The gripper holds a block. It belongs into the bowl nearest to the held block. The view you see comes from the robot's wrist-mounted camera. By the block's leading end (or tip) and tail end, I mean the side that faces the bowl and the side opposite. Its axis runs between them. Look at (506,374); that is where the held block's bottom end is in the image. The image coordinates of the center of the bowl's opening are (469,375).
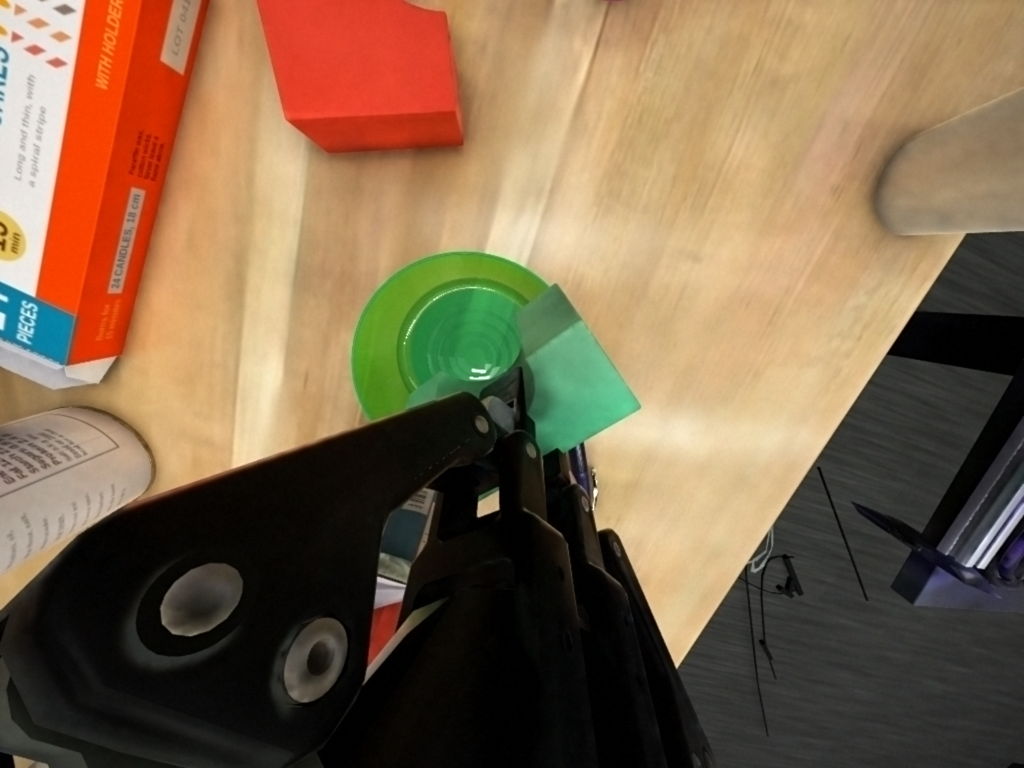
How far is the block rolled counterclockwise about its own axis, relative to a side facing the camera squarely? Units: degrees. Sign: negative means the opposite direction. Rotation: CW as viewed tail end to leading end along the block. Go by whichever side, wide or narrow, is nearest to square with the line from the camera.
33
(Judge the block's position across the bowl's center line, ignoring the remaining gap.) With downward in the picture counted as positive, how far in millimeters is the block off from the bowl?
-9.3 mm
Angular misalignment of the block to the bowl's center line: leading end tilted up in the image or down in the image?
up
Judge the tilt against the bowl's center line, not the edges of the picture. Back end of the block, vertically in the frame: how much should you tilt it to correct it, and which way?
15°, up
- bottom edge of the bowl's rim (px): (473,473)
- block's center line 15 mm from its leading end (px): (508,394)
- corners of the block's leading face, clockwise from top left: (409,393), (555,281), (605,354), (469,443)
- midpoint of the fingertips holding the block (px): (520,398)
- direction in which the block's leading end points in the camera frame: [-0.07, -0.54, 0.84]
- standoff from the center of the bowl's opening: 31.9 mm
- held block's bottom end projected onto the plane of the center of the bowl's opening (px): (504,357)
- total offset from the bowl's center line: 20.3 mm
